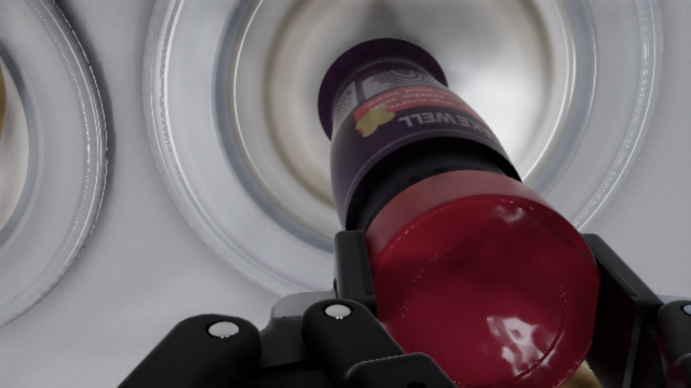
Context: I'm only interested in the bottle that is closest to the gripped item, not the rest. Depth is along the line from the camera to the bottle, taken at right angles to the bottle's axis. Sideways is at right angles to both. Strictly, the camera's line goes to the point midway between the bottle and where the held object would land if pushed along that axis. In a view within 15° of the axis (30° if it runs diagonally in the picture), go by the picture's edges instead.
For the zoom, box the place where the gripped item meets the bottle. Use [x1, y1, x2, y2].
[290, 18, 660, 388]
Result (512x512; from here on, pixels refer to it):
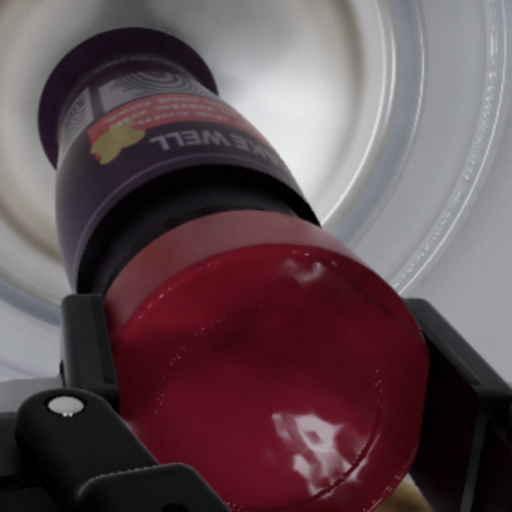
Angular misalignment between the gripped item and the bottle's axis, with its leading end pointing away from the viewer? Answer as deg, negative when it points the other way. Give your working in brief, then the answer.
Leading end at [239, 355]
20 mm back along its center line: [267, 408]
If it were straight, that would be at [273, 428]
The difference has a component of 19.5 px toward the viewer
At about 5.43 px/mm, that's 19.5 / 5.43 = 3.6 mm
Its rear end leans asin(3.6 / 20) = 10° that way, so its leading end points away from the viewer
Answer: 10
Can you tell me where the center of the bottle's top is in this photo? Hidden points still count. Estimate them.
[217, 313]
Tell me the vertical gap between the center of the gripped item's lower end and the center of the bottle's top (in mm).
13.9 mm
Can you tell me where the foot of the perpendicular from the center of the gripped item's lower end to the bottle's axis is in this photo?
[237, 356]
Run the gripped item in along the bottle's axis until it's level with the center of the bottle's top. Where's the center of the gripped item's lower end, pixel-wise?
[220, 313]
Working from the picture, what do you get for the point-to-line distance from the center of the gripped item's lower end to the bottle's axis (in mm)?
0.4 mm
